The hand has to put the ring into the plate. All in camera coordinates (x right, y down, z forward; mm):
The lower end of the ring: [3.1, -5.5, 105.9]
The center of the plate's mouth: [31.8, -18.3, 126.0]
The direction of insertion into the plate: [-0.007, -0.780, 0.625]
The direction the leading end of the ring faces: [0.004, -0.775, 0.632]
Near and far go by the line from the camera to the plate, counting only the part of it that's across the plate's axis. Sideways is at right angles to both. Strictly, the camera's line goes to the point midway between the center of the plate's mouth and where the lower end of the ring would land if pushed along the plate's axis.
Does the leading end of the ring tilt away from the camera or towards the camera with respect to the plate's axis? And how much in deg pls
Away, 1°

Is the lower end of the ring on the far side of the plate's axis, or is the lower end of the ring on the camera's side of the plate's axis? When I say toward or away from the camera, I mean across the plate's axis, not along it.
Camera's side

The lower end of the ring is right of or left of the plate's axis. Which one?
Left

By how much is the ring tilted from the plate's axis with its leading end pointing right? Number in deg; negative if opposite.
+1
